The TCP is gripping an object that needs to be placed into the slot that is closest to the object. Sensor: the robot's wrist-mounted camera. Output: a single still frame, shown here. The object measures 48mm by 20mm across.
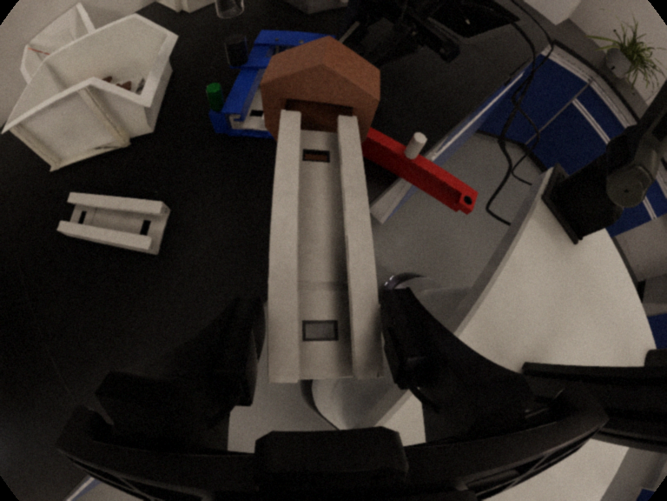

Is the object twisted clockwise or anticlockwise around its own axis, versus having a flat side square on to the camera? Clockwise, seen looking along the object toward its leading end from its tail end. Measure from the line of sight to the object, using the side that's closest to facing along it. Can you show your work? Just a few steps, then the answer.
Across its leading end, its midline runs from (280, 120) to (353, 126)
Square to the camera, that would run from (280, 124) to (354, 123)
So it's rolled about 8° clockwise
=> clockwise

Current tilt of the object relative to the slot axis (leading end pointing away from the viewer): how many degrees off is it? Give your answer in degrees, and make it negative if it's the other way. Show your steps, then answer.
Leading end at (317, 123)
50 mm back along its center line: (318, 184)
If it were straight, that would be at (305, 188)
The difference has a component of 5.2 px toward the viewer
At about 0.86 px/mm, that's 5.2 / 0.86 = 6.0 mm
Its tail end leans asin(6.0 / 50) = 7° that way, so its leading end points away from the viewer
=> 7

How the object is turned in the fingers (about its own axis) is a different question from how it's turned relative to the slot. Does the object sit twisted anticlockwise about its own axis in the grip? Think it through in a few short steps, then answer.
Across its leading end, its midline runs from (280, 120) to (353, 126)
Square in the fingers, that would run from (280, 124) to (354, 122)
So it's rolled about 9° clockwise
=> no

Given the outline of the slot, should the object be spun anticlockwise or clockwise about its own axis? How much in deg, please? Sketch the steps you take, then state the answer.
Across its leading end, its midline runs from (280, 120) to (353, 126)
Matched to the slot, that would run from (280, 122) to (353, 125)
So it's rolled about 3° clockwise
=> anticlockwise, 3°

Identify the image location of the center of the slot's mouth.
(317, 113)

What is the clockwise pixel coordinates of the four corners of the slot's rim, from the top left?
(279, 97), (356, 107), (351, 128), (281, 119)

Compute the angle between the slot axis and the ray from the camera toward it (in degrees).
46°

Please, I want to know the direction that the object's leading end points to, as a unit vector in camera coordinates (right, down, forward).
[-0.04, -0.93, 0.37]

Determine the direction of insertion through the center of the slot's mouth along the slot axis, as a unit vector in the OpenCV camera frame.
[0.10, -0.96, 0.28]

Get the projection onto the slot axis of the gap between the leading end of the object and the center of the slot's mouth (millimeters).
9.3 mm

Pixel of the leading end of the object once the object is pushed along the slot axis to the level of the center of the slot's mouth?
(319, 113)
